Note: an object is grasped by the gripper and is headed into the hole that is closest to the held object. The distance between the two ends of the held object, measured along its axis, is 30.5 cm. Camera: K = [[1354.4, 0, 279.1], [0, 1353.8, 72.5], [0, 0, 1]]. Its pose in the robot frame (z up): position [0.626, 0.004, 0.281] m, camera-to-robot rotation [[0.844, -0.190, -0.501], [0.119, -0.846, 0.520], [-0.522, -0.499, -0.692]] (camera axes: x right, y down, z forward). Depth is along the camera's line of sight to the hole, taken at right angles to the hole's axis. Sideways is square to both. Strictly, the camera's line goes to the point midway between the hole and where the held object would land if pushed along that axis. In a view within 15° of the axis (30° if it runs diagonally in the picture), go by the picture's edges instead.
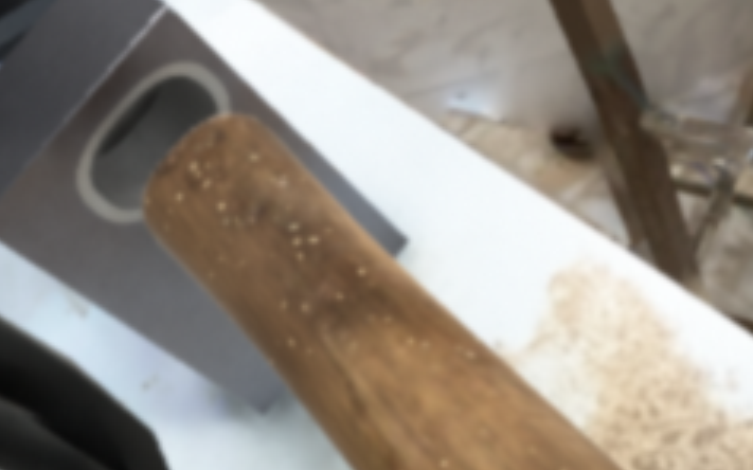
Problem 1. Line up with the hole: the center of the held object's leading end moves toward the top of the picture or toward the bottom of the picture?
Down
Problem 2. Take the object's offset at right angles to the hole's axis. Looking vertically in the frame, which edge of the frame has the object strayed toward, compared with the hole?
The top edge
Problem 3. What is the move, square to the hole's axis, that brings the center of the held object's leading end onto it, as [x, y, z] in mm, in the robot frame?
[-1.2, -1.4, -1.5]
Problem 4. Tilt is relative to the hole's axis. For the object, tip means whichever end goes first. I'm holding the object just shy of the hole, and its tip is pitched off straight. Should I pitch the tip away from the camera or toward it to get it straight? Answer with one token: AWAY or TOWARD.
TOWARD
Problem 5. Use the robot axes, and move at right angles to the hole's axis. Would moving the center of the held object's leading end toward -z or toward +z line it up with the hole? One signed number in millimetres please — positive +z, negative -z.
-1.5
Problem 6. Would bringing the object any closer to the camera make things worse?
Yes
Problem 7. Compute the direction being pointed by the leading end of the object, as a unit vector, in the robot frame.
[-0.71, 0.69, -0.14]
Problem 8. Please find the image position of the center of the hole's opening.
(155, 143)
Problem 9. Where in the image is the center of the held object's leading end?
(200, 170)
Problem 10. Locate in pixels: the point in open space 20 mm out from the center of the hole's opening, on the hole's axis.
(205, 187)
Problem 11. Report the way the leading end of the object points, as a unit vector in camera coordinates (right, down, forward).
[-0.45, -0.38, 0.81]
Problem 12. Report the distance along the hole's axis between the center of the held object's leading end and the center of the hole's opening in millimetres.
17.2 mm
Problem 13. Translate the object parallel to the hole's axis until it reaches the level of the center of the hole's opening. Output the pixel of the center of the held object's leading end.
(157, 133)
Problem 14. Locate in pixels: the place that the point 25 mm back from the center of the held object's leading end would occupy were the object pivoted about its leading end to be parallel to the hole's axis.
(270, 230)
